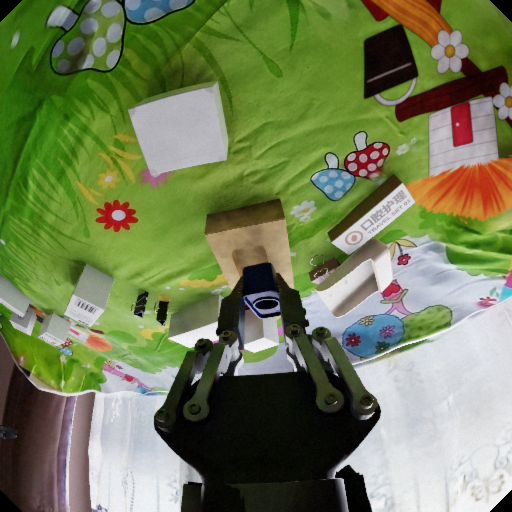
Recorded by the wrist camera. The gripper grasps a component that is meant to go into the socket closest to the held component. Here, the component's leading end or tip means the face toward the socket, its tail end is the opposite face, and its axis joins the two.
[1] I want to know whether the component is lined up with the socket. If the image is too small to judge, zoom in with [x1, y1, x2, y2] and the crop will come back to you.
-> [200, 230, 300, 330]
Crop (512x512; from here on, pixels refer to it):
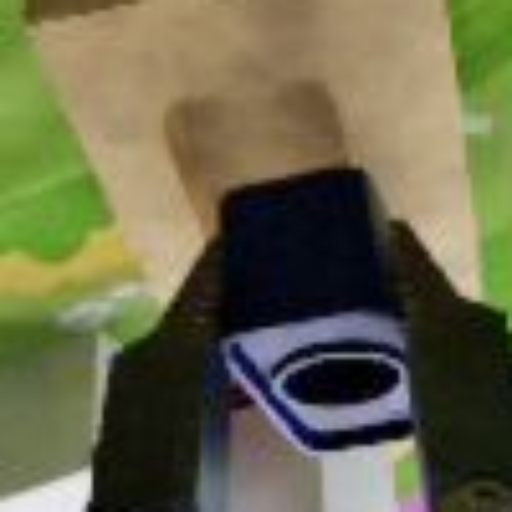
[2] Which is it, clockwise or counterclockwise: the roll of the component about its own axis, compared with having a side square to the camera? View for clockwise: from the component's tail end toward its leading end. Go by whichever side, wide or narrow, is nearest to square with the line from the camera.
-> counterclockwise
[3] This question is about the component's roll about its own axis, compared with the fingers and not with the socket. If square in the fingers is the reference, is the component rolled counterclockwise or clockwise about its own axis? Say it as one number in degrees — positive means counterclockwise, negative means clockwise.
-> 10.7
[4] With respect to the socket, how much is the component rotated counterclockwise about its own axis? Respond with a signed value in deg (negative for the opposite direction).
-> 6.2
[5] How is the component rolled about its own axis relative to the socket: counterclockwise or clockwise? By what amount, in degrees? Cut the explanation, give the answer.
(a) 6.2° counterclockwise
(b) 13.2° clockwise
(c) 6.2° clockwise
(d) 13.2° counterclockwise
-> a
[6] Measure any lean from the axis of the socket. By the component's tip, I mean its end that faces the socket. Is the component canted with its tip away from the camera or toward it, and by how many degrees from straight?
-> Tip toward the camera, 6.3°
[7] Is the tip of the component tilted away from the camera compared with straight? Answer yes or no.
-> no
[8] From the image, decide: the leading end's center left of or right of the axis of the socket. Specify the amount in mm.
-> 8.0 mm right
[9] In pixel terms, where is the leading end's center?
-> (328, 247)
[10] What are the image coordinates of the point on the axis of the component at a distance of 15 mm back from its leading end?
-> (336, 333)
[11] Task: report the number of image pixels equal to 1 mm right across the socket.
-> 6.2
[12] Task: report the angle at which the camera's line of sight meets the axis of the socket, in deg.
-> 50.2
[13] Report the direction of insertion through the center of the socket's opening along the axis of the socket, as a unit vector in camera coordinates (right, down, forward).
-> [-0.07, -0.73, 0.68]
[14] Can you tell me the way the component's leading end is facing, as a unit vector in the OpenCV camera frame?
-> [-0.06, -0.80, 0.59]
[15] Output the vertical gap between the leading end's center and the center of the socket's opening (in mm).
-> 11.8
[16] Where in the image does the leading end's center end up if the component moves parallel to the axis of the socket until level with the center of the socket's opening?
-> (321, 189)
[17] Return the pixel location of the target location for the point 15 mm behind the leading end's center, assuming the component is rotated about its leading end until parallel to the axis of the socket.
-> (337, 327)
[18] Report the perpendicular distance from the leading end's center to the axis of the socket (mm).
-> 8.0
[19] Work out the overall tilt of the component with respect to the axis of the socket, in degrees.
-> 6.3
